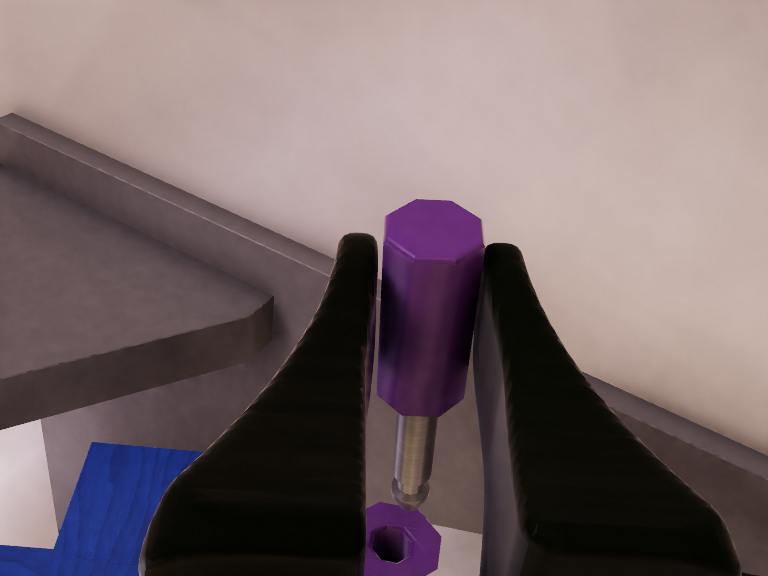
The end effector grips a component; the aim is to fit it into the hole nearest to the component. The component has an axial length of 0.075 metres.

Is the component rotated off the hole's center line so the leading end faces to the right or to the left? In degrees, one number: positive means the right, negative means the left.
3

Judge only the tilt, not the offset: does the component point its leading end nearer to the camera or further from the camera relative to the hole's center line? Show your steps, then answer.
Leading end at (409, 503)
50 mm back along its center line: (424, 339)
If it were straight, that would be at (444, 321)
The difference has a component of 19.7 px nearer to the camera
At about 3.42 px/mm, that's 19.7 / 3.42 = 5.8 mm
Its back end leans asin(5.8 / 50) = 7° that way, so its leading end points further from the camera
=> Further
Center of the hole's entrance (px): (392, 543)
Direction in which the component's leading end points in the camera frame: [-0.04, 0.74, 0.67]
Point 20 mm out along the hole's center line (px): (403, 482)
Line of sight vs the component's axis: 35°
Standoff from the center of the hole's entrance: 14.0 mm
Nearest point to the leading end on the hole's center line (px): (399, 502)
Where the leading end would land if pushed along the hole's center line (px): (400, 545)
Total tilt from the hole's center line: 7°
